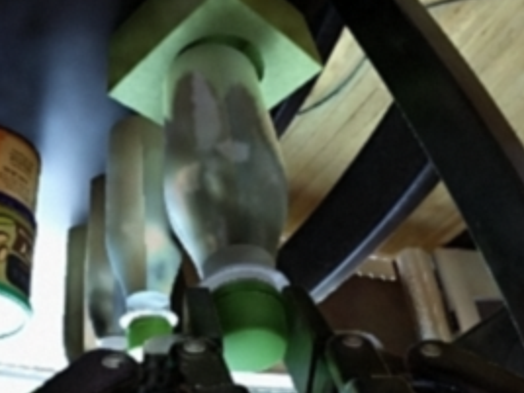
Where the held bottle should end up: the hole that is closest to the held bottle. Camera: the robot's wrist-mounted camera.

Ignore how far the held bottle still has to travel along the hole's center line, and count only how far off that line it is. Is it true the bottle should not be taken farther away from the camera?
Yes

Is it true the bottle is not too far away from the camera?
No

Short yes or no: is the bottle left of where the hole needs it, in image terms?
Yes

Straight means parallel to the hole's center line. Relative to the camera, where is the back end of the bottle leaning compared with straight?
Toward the camera

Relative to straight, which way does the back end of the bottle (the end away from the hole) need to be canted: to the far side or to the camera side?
Far side

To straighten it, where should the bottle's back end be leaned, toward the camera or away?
It should be leaned away from the camera.
